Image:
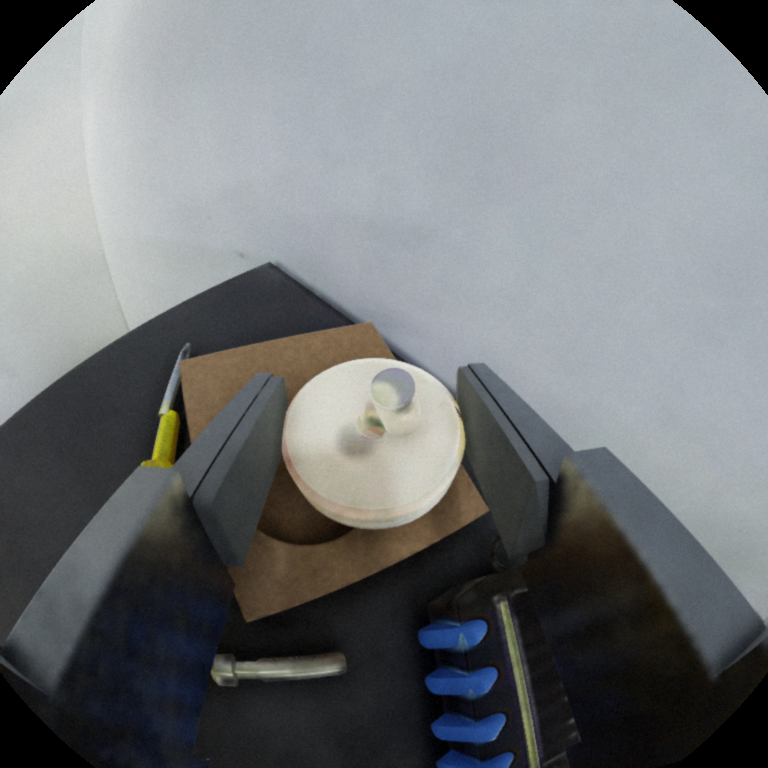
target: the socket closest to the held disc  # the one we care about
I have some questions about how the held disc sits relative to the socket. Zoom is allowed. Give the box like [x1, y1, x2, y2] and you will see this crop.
[120, 280, 540, 700]
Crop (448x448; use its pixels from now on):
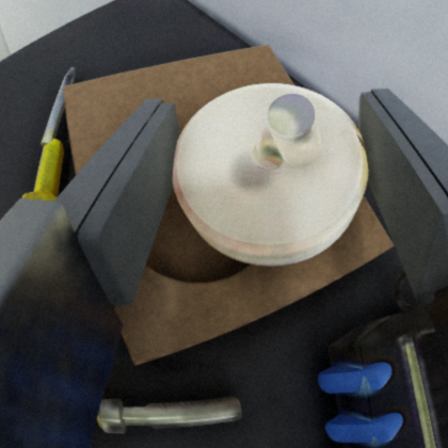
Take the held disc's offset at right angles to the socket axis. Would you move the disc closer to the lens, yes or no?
Yes
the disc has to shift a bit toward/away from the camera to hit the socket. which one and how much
toward, 4.1 mm
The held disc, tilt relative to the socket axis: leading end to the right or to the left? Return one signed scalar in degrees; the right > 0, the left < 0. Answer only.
14
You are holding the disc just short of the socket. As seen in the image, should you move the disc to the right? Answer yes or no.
No
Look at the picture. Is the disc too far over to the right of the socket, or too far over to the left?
right
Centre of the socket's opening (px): (195, 203)
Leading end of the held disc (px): (270, 180)
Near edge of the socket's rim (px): (171, 278)
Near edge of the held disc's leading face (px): (252, 265)
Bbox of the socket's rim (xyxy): [116, 136, 274, 282]
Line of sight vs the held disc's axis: 27°
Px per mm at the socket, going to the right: 3.8
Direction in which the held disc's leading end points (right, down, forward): [0.00, 0.62, 0.78]
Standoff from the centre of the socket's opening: 16.4 mm
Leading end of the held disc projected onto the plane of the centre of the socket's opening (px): (257, 207)
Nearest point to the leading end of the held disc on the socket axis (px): (198, 175)
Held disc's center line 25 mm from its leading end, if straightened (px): (301, 117)
